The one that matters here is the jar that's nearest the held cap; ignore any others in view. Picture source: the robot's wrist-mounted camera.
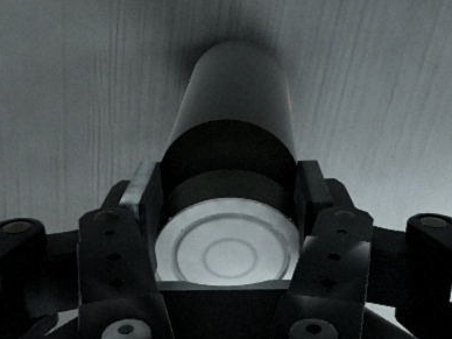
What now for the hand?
Tilt the held cap's tail end 4° left and 9° closer to the camera, pivoting on its leading end. Move the held cap 0.0016 m left and 0.0102 m closer to the camera. Then slide it straight on.
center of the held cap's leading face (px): x=229, y=228
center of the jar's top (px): x=228, y=187
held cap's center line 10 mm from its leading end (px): x=230, y=252
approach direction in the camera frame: [0.02, -0.50, 0.86]
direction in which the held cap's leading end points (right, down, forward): [-0.04, -0.64, 0.77]
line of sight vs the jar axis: 28°
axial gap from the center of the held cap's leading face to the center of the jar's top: 0.0054 m
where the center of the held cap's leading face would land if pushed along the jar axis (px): x=230, y=218
